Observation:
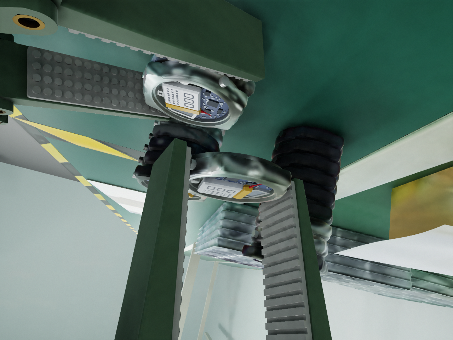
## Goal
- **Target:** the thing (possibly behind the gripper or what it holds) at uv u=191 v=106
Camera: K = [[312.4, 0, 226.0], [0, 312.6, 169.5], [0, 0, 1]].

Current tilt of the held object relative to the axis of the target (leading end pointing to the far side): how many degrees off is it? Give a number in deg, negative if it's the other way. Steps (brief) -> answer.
If it were straight, the held object would be seen about 72° from end-on
It's seen about 72° from end-on
Its tail end leans 72 - 72 = 0°
Answer: 0
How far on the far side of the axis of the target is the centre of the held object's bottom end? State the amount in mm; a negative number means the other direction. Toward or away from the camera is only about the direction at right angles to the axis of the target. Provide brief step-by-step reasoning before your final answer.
Leading end at (234, 169), target at (191, 106)
Gap along the axis ≈ 26.6 mm
Pushed straight on, it lands at (246, 115)
Its miss has a component of 5.3 px to the near side
Scale that way ≈ 1.04 px/mm
Offset = 5.3 / 1.04 = 5.1 mm
Answer: -5.1
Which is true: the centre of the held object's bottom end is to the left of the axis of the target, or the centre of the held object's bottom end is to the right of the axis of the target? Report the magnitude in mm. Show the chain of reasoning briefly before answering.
Leading end at (234, 169), target at (191, 106)
Gap along the axis ≈ 26.6 mm
Pushed straight on, it lands at (246, 115)
Its miss has a component of 55.3 px right
Scale that way ≈ 2.18 px/mm
Offset = 55.3 / 2.18 = 25.4 mm
Answer: Right, 25.4 mm
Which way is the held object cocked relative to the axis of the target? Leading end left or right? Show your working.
Leading end at (234, 169)
10 mm back along its center line: (231, 192)
If it were straight, that would be at (229, 191)
The difference has a component of 2.3 px right
At about 2.38 px/mm, that's 2.3 / 2.38 = 1.0 mm
Its tail end leans asin(1.0 / 10) = 6° that way, so its leading end points left
Answer: Left
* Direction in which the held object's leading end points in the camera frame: [0.12, -0.94, 0.31]
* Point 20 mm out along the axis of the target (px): (180, 145)
